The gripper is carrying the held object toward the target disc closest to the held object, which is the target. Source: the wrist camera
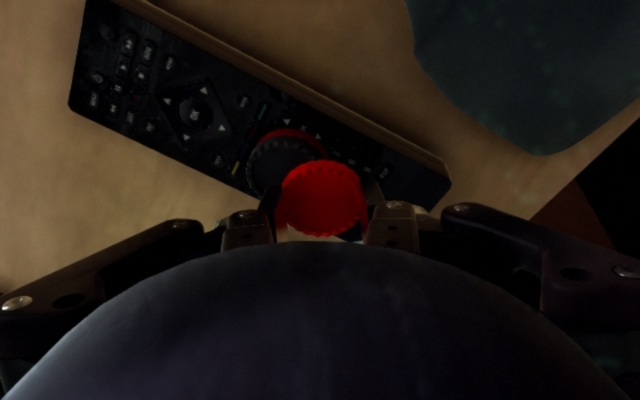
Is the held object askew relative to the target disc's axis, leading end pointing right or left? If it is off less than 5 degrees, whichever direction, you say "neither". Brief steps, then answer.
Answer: Leading end at (322, 195)
10 mm back along its center line: (322, 210)
If it were straight, that would be at (318, 210)
The difference has a component of 3.7 px right
At about 2.66 px/mm, that's 3.7 / 2.66 = 1.4 mm
Its rear end leans asin(1.4 / 10) = 8° that way, so its leading end points left
Answer: Left

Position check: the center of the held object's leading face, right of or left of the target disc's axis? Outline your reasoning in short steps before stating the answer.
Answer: Leading end at (322, 195), target disc at (285, 177)
Gap along the axis ≈ 7.9 mm
Pushed straight on, it lands at (324, 183)
Its miss has a component of 39.1 px right
Scale that way ≈ 2.46 px/mm
Offset = 39.1 / 2.46 = 15.9 mm
Answer: Right
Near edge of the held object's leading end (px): (332, 159)
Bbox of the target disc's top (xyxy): [246, 142, 325, 209]
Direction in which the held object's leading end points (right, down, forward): [-0.02, -0.59, 0.81]
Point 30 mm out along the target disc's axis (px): (270, 223)
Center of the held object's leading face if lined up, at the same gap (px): (281, 188)
